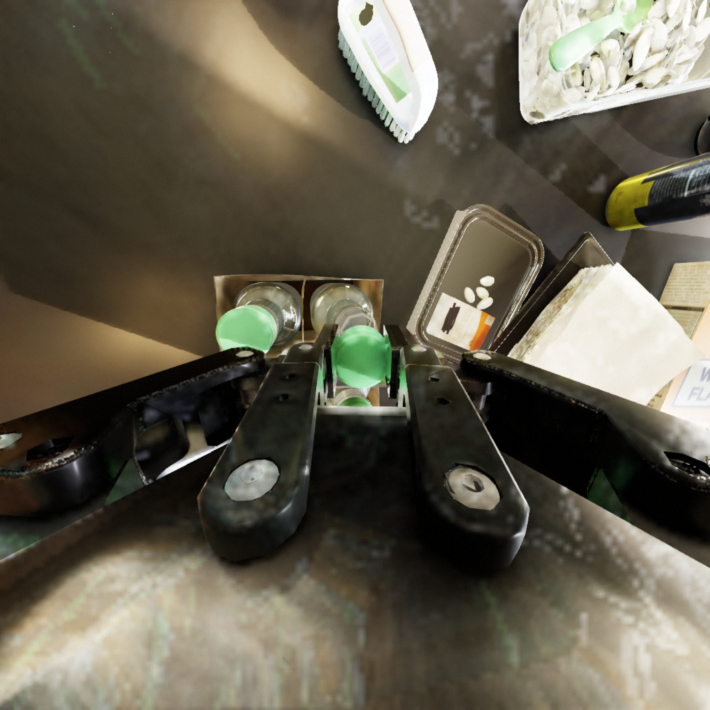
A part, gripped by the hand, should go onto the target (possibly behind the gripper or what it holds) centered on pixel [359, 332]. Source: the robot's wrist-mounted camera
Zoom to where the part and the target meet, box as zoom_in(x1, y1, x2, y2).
zoom_in(310, 290, 430, 410)
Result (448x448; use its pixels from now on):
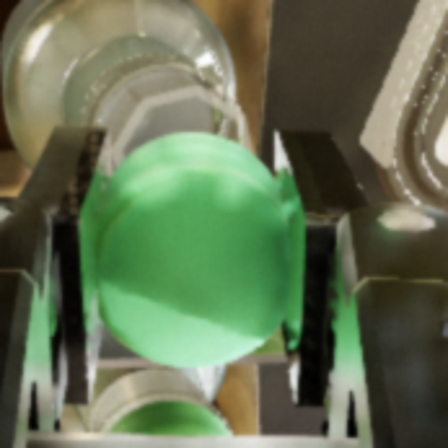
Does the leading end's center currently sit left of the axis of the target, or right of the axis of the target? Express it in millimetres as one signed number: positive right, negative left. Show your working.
Leading end at (191, 222), target at (185, 159)
Gap along the axis ≈ 5.2 mm
Pushed straight on, it lands at (183, 213)
Its miss has a component of 1.2 px left
Scale that way ≈ 7.08 px/mm
Offset = 1.2 / 7.08 = 0.2 mm
Final answer: -0.2
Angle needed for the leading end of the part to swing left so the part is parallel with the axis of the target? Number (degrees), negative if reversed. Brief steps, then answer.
Leading end at (191, 222)
10 mm back along its center line: (191, 249)
If it were straight, that would be at (207, 243)
The difference has a component of 14.9 px left
At about 7.87 px/mm, that's 14.9 / 7.87 = 1.9 mm
Its rear end leans asin(1.9 / 10) = 11° that way, so its leading end points right
Final answer: 11
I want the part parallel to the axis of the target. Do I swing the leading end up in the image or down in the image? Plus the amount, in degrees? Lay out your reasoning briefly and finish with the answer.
Leading end at (191, 222)
10 mm back along its center line: (191, 249)
If it were straight, that would be at (207, 243)
The difference has a component of 6.4 px down in the image
At about 7.7 px/mm, that's 6.4 / 7.7 = 0.8 mm
Its rear end leans asin(0.8 / 10) = 5° that way, so its leading end points up in the image
Final answer: Down, 5 degrees
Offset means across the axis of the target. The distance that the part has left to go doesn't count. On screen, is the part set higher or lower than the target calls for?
lower
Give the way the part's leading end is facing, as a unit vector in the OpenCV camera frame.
[0.01, -0.36, 0.93]
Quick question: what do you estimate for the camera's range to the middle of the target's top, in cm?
12.9 cm
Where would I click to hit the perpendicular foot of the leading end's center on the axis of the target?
(192, 166)
